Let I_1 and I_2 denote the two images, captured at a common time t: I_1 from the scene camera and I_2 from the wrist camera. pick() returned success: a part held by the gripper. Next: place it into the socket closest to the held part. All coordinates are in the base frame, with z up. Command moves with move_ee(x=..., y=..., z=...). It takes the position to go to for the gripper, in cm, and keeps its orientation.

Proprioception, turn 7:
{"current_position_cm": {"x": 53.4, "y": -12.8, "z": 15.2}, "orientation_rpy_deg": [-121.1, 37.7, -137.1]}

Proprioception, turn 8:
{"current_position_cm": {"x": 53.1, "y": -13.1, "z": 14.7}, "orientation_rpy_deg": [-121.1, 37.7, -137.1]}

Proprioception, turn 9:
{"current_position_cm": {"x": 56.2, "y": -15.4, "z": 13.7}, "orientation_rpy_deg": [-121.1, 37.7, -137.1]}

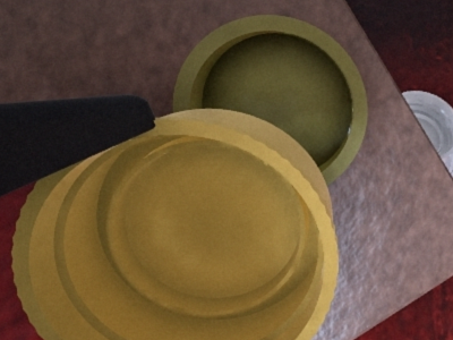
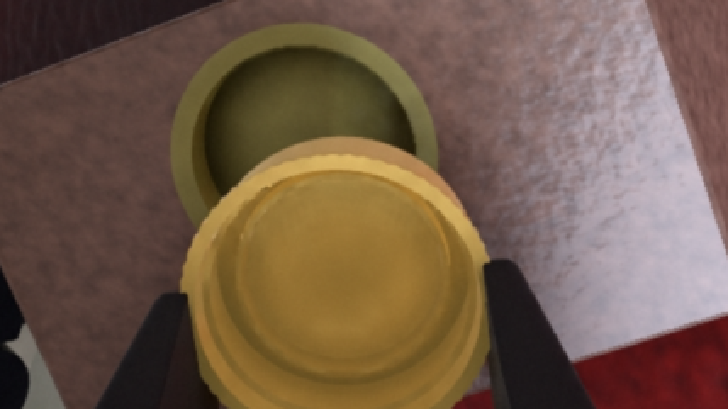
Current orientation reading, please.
[-121.1, 37.7, -137.1]
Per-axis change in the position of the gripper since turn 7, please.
{"x": 2.8, "y": -2.6, "z": -1.5}
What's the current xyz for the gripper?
{"x": 56.2, "y": -15.4, "z": 13.7}
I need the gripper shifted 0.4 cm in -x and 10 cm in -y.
move_ee(x=55.8, y=-25.4, z=13.7)
